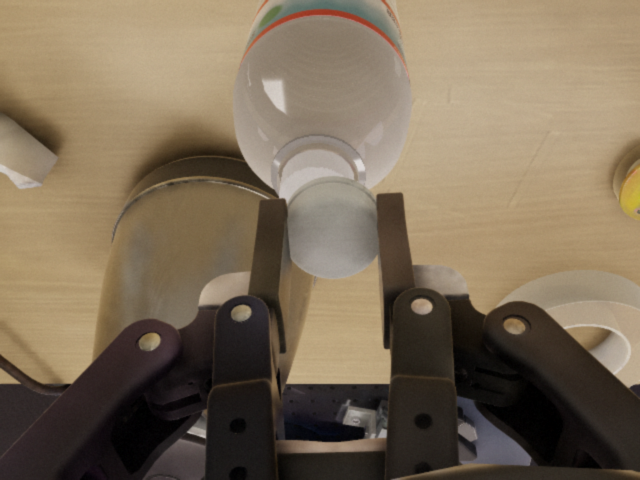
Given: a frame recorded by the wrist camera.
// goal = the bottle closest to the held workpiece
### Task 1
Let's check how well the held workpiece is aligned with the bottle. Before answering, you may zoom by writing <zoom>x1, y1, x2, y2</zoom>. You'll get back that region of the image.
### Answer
<zoom>260, 120, 440, 300</zoom>
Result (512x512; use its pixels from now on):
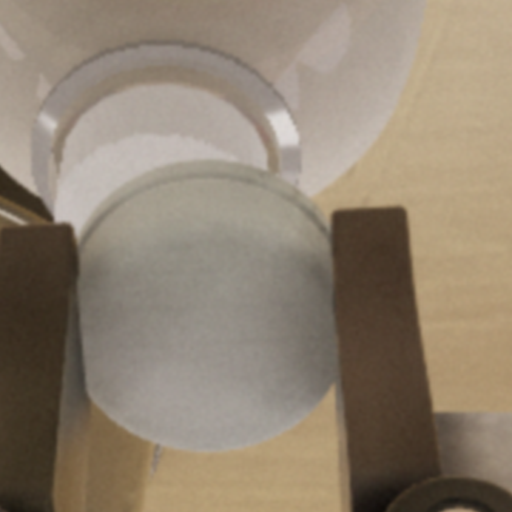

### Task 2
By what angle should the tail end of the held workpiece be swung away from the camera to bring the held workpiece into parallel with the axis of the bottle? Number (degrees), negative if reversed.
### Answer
9

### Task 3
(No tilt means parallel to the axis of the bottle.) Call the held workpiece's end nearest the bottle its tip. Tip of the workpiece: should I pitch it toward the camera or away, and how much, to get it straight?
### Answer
Toward, 9°

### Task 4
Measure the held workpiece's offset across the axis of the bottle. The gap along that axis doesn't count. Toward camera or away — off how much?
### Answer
2.8 mm away from the camera.

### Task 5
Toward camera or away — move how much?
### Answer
2.8 mm toward the camera.
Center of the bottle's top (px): [161, 223]
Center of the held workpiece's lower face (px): [207, 283]
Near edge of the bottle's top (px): [164, 133]
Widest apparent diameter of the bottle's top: 214 px
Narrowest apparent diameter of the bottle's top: 169 px
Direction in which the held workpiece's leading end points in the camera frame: [0.02, -0.54, 0.84]
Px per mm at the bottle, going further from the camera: 7.7
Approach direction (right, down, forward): [0.03, -0.66, 0.75]
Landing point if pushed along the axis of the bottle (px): [208, 247]
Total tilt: 9°
